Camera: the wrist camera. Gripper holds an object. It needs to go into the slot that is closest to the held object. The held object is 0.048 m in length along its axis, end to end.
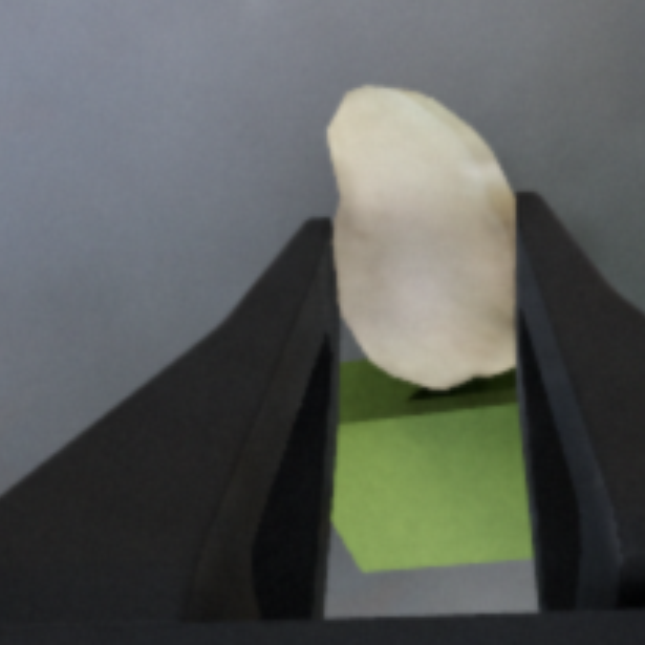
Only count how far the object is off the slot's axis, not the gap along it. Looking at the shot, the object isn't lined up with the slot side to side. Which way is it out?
Left

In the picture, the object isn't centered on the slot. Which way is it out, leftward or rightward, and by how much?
Leftward, 5.8 mm

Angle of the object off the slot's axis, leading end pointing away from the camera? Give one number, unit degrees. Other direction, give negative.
6

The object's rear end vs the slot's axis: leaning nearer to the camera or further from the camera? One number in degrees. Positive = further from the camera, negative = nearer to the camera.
-6

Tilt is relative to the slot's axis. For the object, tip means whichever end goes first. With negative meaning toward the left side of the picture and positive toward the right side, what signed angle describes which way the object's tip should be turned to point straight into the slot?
+10°

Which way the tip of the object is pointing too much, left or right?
It points too much to the left.

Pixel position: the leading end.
(450, 385)

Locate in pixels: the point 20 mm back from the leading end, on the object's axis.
(428, 275)

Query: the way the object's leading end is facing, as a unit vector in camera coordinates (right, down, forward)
[0.10, 0.70, 0.70]

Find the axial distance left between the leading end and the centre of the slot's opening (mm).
2.0

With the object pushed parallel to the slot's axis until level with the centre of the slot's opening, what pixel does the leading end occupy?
(454, 395)

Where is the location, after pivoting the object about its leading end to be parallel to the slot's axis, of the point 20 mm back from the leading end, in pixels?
(400, 275)
